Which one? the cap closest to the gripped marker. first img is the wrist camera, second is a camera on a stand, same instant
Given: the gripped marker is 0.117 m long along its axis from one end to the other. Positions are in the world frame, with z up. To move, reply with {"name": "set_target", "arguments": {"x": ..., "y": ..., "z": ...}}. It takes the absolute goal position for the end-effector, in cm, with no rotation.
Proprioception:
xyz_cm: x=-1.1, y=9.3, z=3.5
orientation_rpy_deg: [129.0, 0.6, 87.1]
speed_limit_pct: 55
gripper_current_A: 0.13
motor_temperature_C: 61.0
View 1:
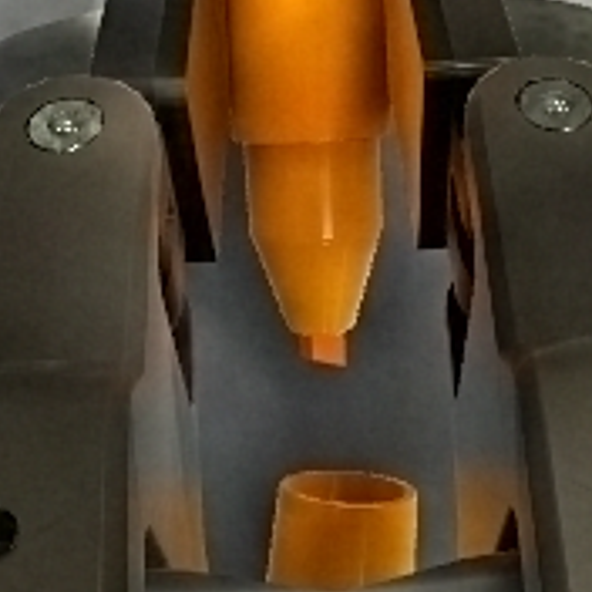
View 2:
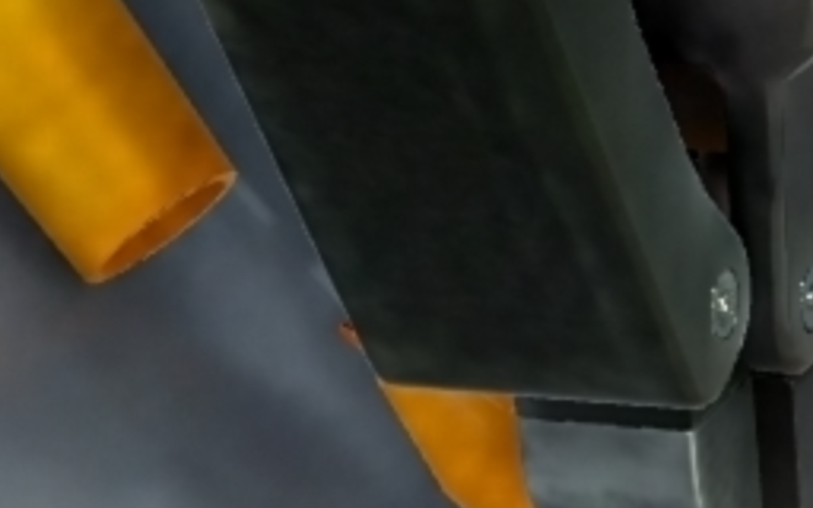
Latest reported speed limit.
55%
